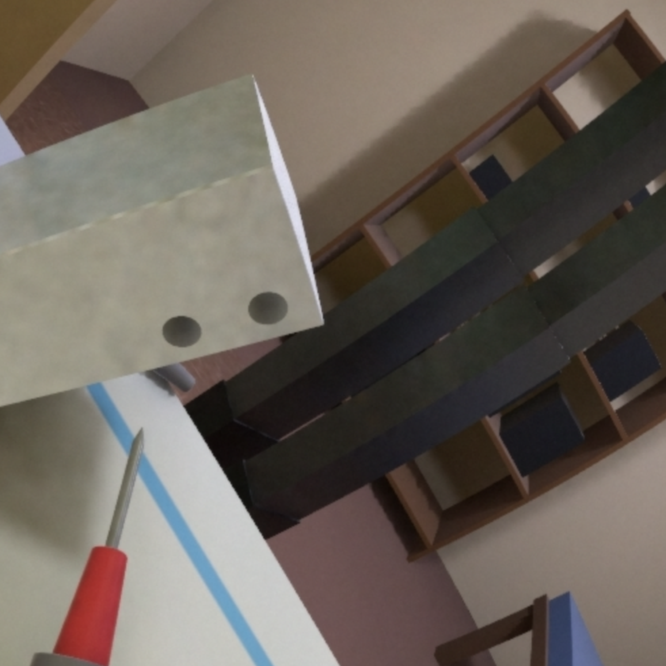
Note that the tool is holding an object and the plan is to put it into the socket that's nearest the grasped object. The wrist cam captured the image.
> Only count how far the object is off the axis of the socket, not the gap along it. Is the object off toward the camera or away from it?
away

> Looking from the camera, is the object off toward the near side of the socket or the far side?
Far side

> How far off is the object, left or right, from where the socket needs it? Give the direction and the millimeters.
5 mm left

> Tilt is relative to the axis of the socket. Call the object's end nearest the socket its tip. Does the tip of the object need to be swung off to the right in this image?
No.

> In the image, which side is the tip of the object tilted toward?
Right

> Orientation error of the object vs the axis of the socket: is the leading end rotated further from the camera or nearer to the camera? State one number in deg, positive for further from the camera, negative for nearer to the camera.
-18

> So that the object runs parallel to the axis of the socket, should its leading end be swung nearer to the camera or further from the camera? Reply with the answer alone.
Further

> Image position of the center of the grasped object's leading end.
(142, 426)

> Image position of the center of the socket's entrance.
(181, 331)

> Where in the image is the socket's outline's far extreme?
(180, 347)

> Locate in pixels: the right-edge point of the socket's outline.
(201, 333)

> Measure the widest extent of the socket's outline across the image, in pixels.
39

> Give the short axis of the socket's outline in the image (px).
31

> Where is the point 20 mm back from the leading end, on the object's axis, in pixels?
(112, 539)

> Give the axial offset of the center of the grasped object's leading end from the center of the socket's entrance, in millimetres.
25

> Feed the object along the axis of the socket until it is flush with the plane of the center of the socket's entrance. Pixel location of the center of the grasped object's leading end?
(153, 334)

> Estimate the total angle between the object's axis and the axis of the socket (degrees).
19
